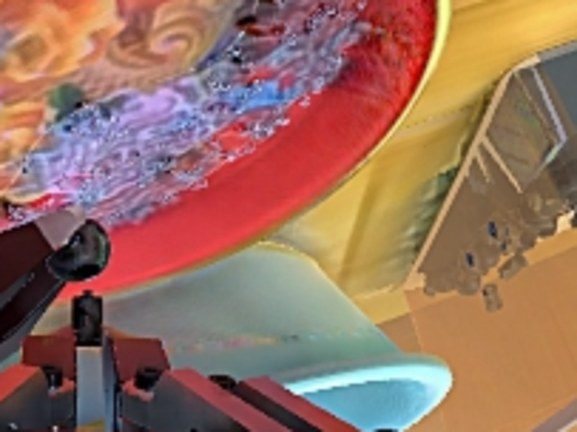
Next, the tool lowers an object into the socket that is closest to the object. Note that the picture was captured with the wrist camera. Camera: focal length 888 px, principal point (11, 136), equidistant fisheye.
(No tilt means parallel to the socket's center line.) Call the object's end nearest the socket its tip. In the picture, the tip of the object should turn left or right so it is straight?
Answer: left
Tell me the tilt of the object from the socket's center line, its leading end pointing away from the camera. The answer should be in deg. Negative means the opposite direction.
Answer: -14
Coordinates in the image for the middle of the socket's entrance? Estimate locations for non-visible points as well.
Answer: (83, 272)
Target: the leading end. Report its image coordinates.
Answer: (87, 290)
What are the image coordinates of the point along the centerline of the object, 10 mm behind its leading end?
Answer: (87, 327)
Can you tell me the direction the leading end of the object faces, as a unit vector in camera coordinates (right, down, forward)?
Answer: [0.04, -0.95, 0.31]
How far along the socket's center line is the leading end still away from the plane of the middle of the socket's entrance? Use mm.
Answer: 4.2 mm
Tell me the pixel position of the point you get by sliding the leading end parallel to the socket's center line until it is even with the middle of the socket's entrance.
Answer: (83, 275)
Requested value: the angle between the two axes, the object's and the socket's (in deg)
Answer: 22
